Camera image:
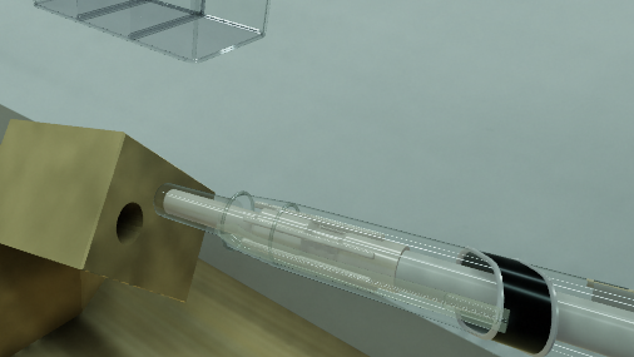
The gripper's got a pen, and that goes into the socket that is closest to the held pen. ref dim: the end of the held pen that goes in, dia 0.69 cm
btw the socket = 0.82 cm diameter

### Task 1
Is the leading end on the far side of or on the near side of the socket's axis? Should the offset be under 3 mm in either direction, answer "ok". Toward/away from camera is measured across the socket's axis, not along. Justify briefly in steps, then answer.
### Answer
Leading end at (162, 198), socket at (130, 223)
Gap along the axis ≈ 2.8 mm
Pushed straight in, it lands at (150, 196)
Its miss has a component of 14.3 px to the far side
Scale that way ≈ 3.01 px/mm
Offset = 14.3 / 3.01 = 4.8 mm
Answer: Far side
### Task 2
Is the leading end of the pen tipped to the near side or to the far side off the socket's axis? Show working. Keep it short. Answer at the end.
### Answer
If it were straight, the pen would be seen about 56° from end-on
It's seen about 54° from end-on
Its tail end leans 56 - 54 = 2° to the near side, so its leading end points to the far side
Answer: Far side
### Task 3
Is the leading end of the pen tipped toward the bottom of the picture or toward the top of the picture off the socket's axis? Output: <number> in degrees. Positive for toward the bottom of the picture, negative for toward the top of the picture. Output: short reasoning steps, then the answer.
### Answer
Leading end at (162, 198)
50 mm back along its center line: (446, 283)
If it were straight, that would be at (453, 256)
The difference has a component of 28.1 px toward the bottom of the picture
At about 7.27 px/mm, that's 28.1 / 7.27 = 3.9 mm
Its tail end leans asin(3.9 / 50) = 4° that way, so its leading end points toward the top of the picture
Answer: -4
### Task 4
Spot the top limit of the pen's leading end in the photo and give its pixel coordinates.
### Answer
(166, 182)
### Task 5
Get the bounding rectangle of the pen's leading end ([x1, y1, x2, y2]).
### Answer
[151, 181, 172, 215]
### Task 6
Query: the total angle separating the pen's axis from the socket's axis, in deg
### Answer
5
